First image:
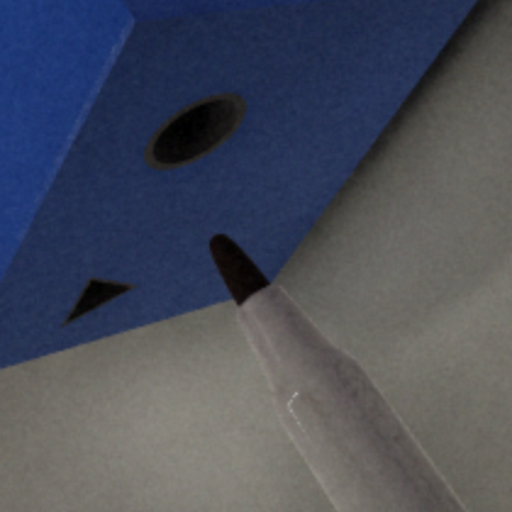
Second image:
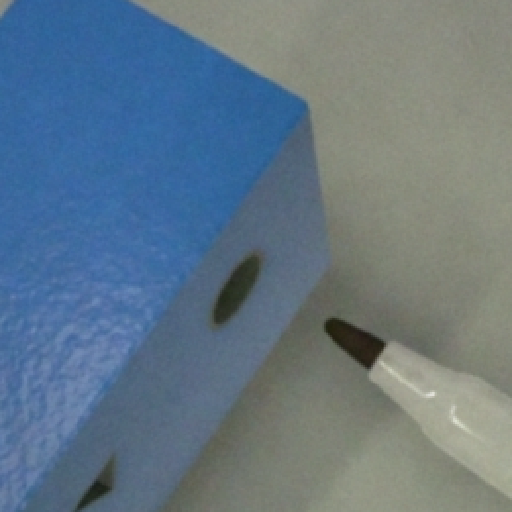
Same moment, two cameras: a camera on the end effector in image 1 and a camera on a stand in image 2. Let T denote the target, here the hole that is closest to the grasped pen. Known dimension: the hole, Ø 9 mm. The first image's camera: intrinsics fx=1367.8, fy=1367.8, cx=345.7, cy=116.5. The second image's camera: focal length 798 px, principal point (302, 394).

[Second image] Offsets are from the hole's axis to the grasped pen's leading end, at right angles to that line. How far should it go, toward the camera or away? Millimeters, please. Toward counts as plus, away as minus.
-6 mm
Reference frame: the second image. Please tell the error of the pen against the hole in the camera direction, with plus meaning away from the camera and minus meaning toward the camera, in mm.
-6 mm
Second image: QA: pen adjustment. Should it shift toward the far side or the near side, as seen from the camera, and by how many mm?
Far side, 6 mm
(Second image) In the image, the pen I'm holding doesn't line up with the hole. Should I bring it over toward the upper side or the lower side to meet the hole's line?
lower
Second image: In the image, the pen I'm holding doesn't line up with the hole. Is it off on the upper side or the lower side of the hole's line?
upper
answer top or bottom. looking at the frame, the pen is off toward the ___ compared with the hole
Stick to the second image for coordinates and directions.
top
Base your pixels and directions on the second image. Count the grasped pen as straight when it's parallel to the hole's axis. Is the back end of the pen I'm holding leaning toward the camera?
No.
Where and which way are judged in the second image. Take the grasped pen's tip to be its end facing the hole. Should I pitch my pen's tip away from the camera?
Yes.
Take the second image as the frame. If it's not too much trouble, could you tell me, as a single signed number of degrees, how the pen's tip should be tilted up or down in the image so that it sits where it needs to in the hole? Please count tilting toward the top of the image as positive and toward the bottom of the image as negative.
-2.2°
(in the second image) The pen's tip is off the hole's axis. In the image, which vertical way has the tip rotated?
Up
